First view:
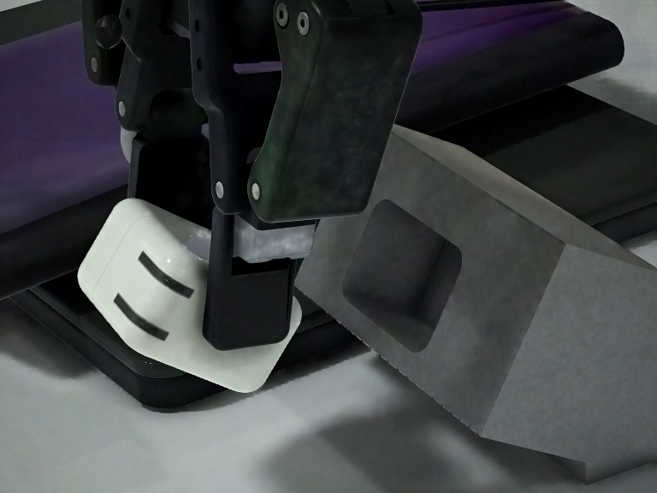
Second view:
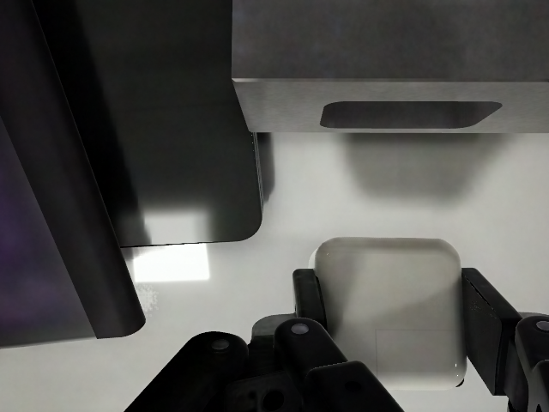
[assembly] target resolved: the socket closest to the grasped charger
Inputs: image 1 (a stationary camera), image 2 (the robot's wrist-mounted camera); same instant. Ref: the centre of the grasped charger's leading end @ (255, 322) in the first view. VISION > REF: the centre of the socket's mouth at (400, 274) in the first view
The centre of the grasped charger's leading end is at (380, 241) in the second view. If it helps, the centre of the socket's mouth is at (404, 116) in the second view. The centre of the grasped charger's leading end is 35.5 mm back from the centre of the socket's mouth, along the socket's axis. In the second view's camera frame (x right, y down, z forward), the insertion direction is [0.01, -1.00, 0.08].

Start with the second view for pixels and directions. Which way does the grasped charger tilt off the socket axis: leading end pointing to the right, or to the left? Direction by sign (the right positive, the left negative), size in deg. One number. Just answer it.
-1
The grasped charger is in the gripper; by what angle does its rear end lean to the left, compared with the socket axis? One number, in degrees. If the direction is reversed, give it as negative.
-1
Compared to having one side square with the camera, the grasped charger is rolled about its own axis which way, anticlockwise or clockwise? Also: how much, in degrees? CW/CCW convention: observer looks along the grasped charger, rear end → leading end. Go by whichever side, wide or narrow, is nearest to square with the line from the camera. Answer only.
14° clockwise
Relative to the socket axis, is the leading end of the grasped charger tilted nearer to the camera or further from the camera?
further
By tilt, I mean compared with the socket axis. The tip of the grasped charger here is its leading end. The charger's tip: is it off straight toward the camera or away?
Away, by 7°.
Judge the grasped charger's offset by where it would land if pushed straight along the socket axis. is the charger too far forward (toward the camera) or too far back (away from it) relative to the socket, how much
too far back, 23.1 mm
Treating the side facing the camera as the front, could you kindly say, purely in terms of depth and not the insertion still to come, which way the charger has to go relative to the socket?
Toward the front
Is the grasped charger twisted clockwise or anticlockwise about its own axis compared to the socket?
clockwise
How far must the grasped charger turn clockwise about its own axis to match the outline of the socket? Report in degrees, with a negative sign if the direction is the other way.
-4
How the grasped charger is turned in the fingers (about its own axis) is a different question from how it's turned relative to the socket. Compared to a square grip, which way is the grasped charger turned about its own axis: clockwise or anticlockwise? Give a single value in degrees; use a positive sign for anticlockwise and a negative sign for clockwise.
-3
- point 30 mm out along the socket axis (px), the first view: (311, 248)
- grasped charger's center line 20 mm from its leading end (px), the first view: (196, 298)
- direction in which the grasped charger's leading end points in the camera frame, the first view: [0.74, 0.34, 0.58]
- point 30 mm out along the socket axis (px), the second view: (405, 220)
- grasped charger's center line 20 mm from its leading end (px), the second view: (381, 303)
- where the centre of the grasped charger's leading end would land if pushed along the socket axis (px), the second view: (379, 134)
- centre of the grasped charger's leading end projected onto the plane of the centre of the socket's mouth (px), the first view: (360, 350)
